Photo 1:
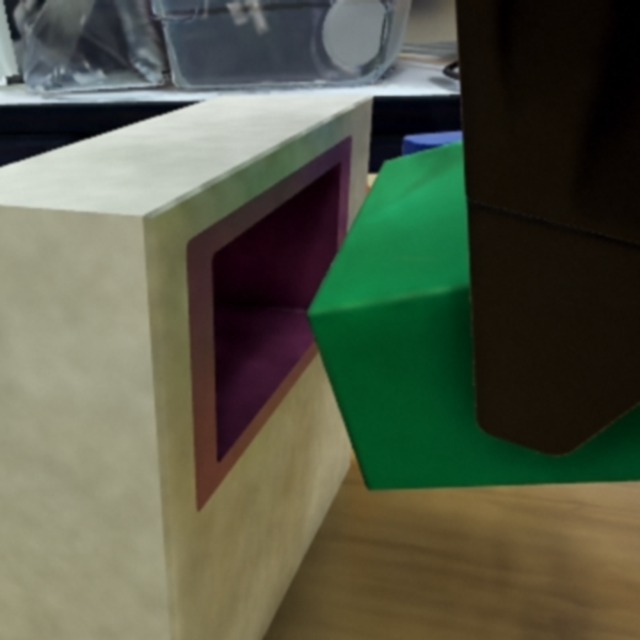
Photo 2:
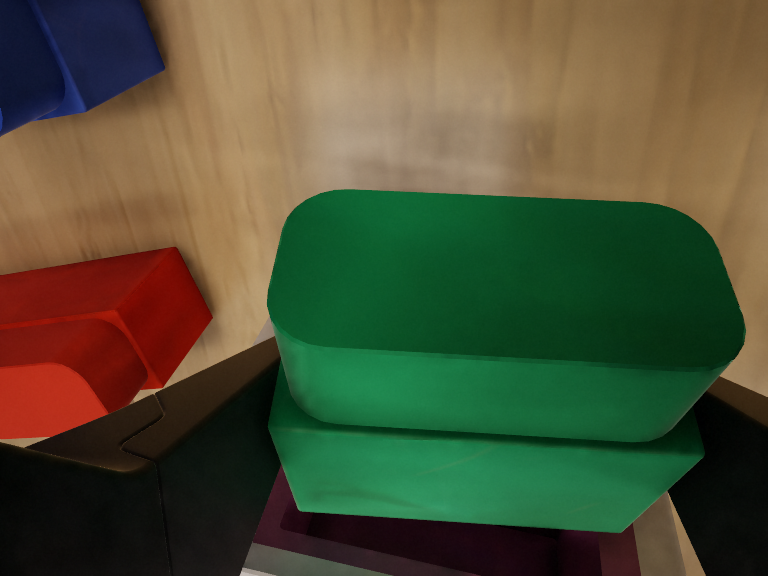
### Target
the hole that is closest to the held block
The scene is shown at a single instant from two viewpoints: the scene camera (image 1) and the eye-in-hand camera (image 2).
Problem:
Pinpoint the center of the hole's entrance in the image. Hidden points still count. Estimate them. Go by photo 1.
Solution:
(287, 292)
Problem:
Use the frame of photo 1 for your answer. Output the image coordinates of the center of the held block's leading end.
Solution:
(376, 304)
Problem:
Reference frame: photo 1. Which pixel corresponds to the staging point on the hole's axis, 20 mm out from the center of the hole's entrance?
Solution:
(400, 305)
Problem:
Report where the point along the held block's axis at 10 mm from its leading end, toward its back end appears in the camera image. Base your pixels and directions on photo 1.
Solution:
(436, 294)
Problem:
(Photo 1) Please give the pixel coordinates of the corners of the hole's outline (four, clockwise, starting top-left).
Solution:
(211, 255), (341, 161), (333, 315), (217, 465)
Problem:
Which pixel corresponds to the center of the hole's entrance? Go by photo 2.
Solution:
(446, 493)
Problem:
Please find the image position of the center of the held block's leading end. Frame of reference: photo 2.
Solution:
(457, 445)
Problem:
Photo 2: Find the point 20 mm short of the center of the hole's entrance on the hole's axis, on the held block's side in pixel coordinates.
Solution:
(459, 433)
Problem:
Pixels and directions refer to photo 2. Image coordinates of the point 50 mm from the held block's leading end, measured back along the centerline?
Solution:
(490, 304)
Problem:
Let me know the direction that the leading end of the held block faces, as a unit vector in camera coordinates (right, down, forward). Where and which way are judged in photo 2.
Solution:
[0.00, 0.61, 0.79]
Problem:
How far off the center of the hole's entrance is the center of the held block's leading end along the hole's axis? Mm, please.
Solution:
16 mm
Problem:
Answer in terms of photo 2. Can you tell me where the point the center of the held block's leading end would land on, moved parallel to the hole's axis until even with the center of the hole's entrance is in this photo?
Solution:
(446, 492)
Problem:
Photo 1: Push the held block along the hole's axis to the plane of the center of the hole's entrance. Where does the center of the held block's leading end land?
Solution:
(287, 293)
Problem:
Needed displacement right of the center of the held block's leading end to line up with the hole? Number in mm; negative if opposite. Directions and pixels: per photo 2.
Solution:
0
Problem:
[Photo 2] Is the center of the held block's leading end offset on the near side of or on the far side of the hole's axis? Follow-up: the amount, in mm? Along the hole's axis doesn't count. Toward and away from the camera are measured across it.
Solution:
0 mm
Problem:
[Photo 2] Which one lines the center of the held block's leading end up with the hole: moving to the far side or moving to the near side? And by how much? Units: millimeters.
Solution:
0 mm
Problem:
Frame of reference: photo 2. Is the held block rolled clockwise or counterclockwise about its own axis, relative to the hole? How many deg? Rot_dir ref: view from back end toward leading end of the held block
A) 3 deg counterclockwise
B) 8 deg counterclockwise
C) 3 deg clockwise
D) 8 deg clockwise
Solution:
B
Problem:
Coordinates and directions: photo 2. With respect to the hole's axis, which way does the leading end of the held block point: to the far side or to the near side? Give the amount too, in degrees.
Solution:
Far side, 17 deg
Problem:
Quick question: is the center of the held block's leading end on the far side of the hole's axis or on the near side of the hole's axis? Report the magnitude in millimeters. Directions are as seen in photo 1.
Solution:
0 mm
